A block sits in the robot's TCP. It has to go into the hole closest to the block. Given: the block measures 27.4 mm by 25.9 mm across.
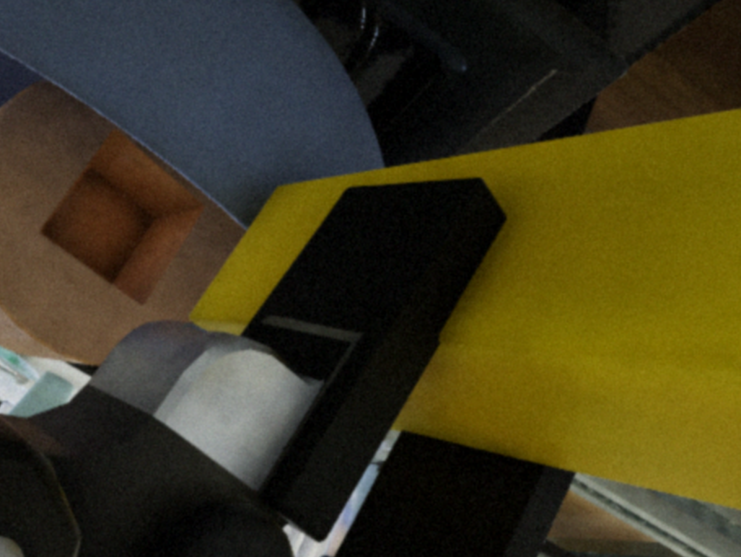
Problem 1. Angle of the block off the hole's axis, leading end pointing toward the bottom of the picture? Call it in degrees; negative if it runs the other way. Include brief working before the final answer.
Leading end at (284, 297)
50 mm back along its center line: (553, 307)
If it were straight, that would be at (551, 288)
The difference has a component of 18.6 px toward the bottom of the picture
At about 8.82 px/mm, that's 18.6 / 8.82 = 2.1 mm
Its back end leans asin(2.1 / 50) = 2° that way, so its leading end points toward the top of the picture
So: -2
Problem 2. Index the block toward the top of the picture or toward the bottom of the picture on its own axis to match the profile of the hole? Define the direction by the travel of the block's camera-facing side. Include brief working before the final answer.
Across its leading end, its midline runs from (242, 366) to (323, 235)
Matched to the hole, that would run from (245, 368) to (321, 232)
So it's rolled about 3° toward the top of the picture
So: Down
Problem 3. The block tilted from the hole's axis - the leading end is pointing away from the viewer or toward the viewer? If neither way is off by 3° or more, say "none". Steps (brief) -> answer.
Leading end at (284, 297)
50 mm back along its center line: (553, 307)
If it were straight, that would be at (551, 288)
The difference has a component of 0.4 px away from the viewer
At about 5.04 px/mm, that's 0.4 / 5.04 = 0.1 mm
Its back end leans asin(0.1 / 50) = 0° that way
So: none
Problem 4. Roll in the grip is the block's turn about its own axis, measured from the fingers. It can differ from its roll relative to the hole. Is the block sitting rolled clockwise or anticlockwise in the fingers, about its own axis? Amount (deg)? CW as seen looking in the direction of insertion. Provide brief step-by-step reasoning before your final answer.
Across its leading end, its midline runs from (242, 366) to (323, 235)
Square in the fingers, that would run from (241, 365) to (324, 236)
So it's rolled about 1° anticlockwise
So: Anticlockwise, 1°
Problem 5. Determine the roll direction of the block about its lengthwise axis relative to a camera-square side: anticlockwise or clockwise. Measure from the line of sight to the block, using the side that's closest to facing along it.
Clockwise
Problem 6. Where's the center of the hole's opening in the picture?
(128, 218)
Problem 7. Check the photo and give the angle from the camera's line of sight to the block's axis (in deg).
37°
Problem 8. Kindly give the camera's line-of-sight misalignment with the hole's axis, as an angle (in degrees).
25°
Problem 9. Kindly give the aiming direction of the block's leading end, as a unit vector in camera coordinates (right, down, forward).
[-0.65, -0.02, 0.76]
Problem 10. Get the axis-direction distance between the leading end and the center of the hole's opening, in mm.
53.1 mm
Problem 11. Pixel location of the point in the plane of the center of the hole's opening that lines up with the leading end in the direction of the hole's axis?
(143, 302)
